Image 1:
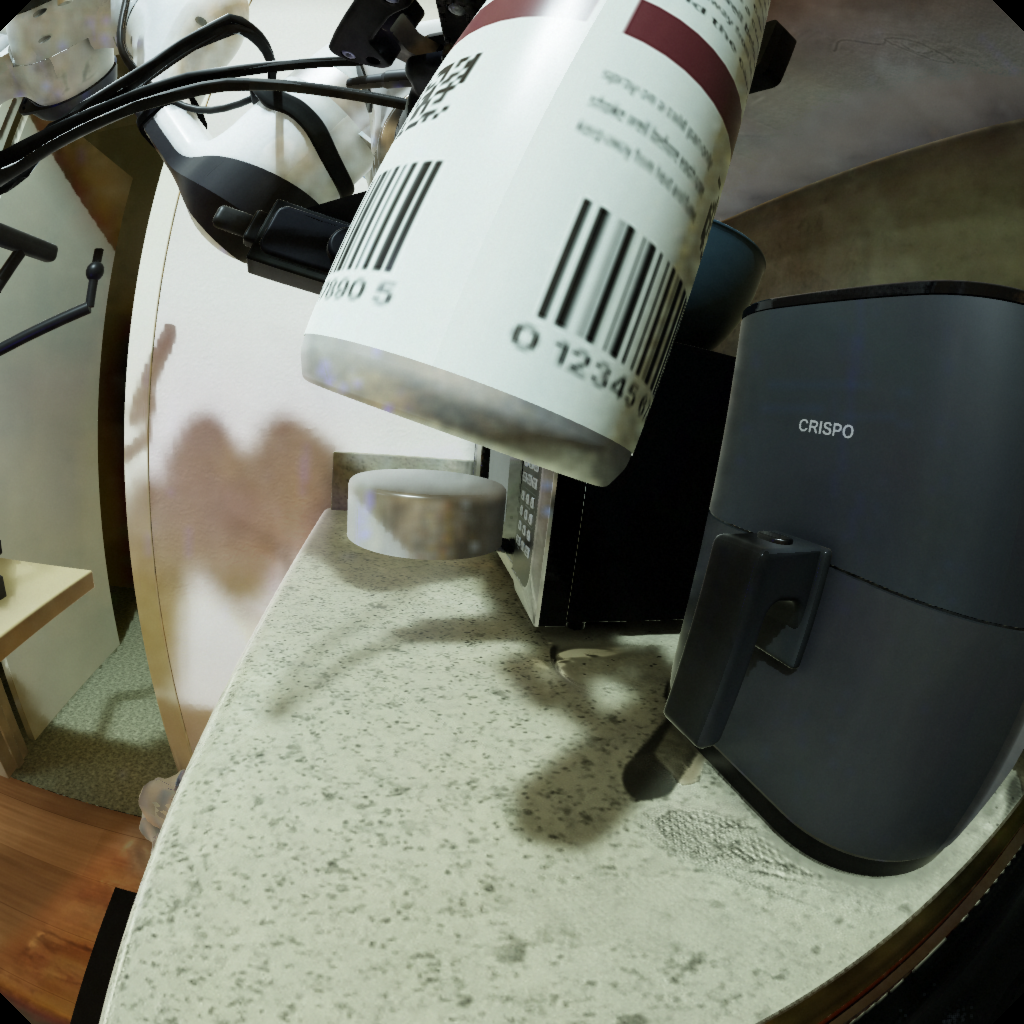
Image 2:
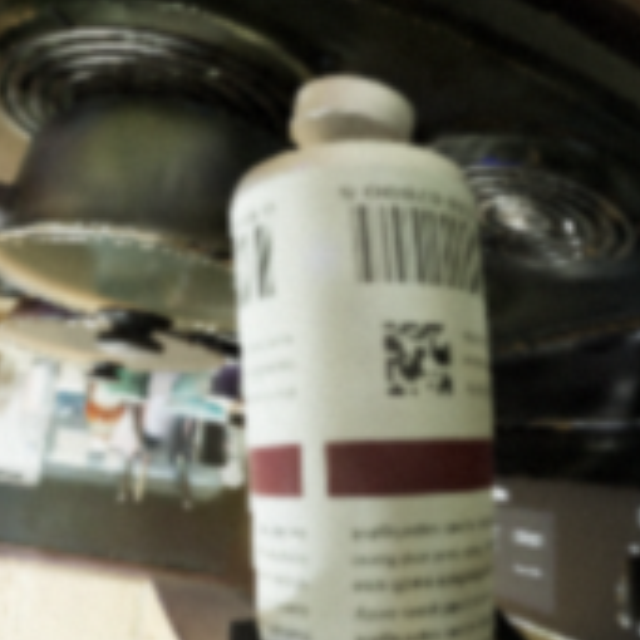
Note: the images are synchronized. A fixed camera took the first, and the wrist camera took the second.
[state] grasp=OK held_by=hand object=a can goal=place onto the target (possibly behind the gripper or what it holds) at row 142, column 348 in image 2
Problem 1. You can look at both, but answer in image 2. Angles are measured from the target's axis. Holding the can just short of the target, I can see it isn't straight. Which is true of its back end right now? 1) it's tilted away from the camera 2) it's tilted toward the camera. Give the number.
1
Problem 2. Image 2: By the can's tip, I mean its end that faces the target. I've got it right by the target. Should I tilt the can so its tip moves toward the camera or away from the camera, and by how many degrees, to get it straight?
Tip away from the camera, 4°
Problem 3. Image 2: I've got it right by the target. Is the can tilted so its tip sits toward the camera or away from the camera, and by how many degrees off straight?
Tip toward the camera, 4°
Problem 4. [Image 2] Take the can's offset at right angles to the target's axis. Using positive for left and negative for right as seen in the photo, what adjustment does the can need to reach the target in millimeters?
+2.1 mm
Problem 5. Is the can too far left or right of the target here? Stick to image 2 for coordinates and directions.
right
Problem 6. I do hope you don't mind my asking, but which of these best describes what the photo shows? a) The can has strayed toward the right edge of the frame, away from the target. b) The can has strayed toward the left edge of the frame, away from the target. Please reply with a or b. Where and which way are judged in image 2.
a
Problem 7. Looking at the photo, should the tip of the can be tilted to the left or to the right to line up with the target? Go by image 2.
To the right.
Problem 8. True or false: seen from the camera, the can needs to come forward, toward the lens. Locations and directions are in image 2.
True
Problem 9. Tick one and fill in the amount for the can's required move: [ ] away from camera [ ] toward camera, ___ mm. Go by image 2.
Toward camera, 4.5 mm
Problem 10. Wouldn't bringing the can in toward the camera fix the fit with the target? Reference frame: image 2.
Yes
